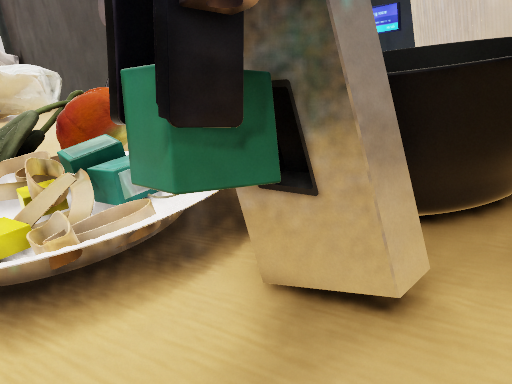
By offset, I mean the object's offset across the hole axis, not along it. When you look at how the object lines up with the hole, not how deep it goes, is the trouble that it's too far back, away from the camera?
No
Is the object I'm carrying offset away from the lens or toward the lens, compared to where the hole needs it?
It's offset toward the lens.
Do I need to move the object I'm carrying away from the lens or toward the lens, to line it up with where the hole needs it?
I need to move it away from the lens.
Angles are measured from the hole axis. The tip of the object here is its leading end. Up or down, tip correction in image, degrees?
Up 14°
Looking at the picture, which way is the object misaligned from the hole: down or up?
Up
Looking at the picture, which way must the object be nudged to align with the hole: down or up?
Down
